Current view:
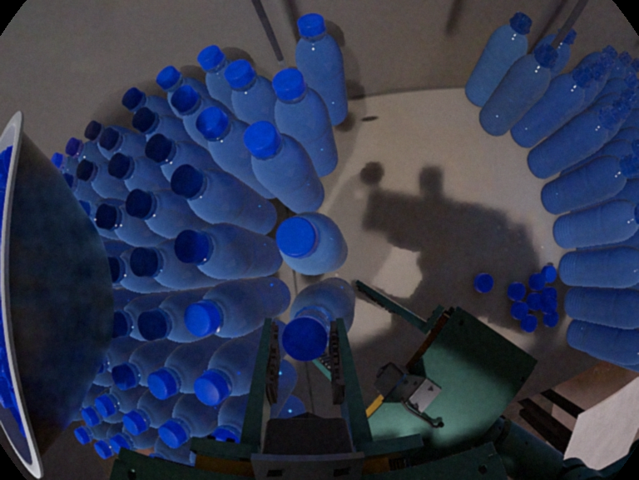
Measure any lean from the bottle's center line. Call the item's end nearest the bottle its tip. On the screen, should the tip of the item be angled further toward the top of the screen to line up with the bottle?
Yes

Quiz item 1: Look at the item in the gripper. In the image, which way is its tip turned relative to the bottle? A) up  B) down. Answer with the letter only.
B

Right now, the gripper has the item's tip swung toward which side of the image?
Left

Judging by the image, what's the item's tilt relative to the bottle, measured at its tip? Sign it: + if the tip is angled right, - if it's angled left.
-11.4°

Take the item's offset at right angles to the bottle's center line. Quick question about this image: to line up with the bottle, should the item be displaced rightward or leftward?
It should be displaced rightward.

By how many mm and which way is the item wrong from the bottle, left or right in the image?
2 mm left

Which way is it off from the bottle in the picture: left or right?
Left

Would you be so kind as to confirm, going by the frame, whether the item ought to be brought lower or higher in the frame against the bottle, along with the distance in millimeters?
Higher, 3 mm
